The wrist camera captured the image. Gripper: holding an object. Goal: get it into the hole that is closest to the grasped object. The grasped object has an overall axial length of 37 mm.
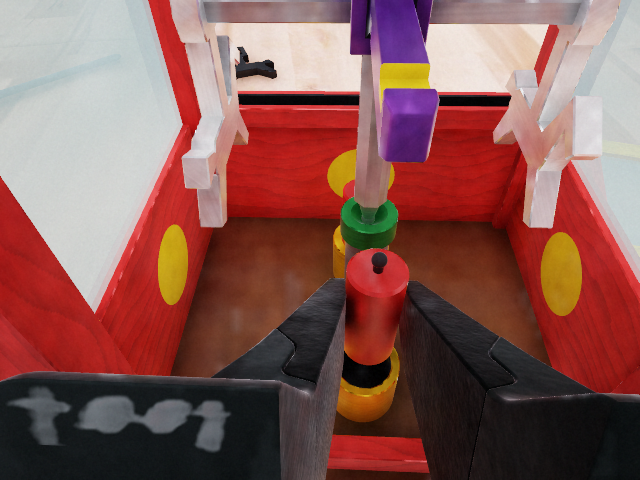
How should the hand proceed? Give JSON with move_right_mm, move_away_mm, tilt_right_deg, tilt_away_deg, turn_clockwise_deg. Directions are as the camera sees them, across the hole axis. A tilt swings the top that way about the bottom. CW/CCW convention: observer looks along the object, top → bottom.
{"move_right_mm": -0.3, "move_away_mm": -2.6, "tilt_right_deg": -1, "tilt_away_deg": 0, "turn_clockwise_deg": 0}
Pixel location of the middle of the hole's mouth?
(364, 361)
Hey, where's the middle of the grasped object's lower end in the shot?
(367, 342)
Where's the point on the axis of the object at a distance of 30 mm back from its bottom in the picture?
(377, 275)
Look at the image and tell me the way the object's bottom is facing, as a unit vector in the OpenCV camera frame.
[0.01, 0.68, 0.74]
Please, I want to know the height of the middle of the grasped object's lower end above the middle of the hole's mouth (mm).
6 mm
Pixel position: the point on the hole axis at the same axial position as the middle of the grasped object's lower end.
(365, 351)
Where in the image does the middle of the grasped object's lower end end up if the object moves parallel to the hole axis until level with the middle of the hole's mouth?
(366, 353)
